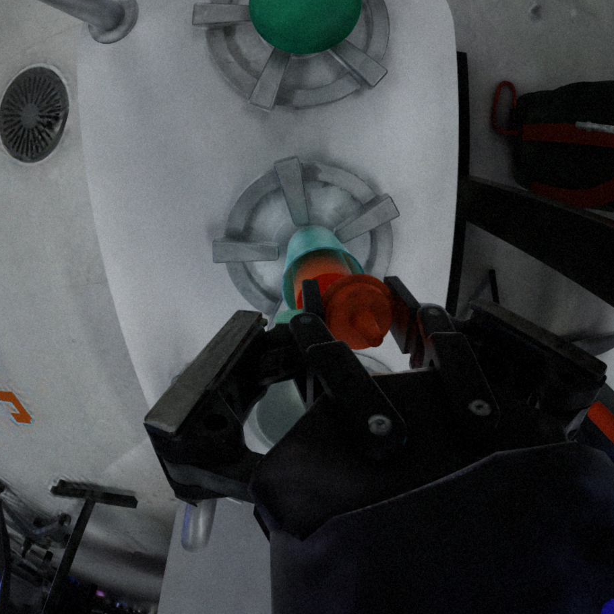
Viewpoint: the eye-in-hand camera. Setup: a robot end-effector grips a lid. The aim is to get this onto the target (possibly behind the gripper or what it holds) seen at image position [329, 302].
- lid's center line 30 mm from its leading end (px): [376, 340]
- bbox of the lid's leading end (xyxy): [316, 273, 392, 346]
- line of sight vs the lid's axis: 26.3°
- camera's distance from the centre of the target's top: 18.5 cm
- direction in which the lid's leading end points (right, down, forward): [-0.11, -0.26, 0.96]
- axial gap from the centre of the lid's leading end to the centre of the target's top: 27 mm
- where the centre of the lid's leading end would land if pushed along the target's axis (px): [345, 286]

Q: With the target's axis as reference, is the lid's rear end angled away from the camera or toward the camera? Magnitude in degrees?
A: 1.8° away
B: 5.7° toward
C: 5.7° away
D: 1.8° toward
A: B

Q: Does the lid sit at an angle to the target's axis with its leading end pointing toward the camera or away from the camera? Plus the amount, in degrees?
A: away, 5.7°

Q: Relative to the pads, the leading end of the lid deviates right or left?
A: left

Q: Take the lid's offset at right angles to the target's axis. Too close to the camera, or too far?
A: Too close.

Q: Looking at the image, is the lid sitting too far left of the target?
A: No

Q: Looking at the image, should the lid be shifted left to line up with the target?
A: Yes

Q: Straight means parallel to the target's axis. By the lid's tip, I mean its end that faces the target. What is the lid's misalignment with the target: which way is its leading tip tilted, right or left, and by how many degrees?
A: Left, 5.7 degrees

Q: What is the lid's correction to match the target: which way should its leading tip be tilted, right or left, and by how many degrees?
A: Right, 5.7 degrees
